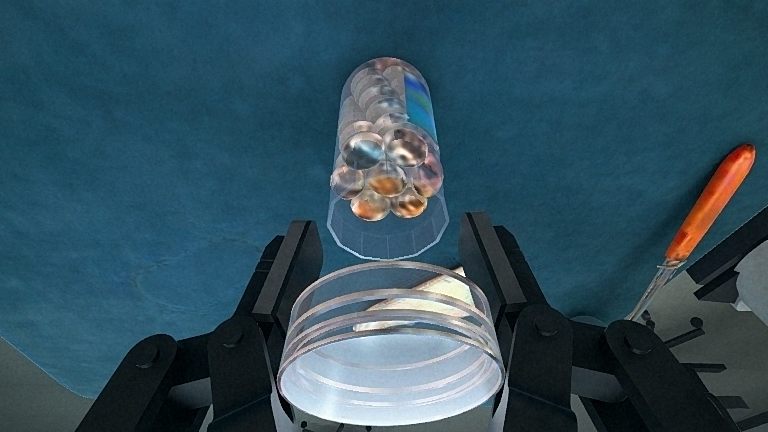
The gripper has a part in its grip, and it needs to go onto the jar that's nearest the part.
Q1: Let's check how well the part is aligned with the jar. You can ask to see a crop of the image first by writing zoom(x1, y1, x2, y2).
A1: zoom(150, 22, 560, 432)
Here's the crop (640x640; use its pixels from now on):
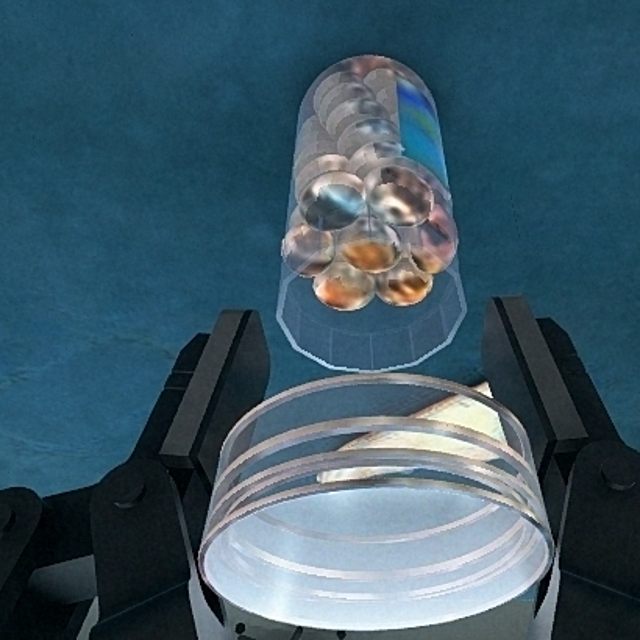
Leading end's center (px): (375, 470)
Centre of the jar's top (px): (371, 314)
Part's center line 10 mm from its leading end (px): (377, 524)
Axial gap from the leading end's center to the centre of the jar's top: 48.4 mm
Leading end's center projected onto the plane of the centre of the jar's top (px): (366, 288)
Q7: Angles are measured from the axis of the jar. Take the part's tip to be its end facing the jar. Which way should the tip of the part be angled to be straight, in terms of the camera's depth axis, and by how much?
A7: Toward the camera, 2°
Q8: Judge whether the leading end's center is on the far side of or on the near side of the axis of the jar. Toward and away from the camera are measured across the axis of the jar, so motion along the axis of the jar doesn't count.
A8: Near side
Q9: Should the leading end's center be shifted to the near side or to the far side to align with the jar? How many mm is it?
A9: 8.9 mm to the far side
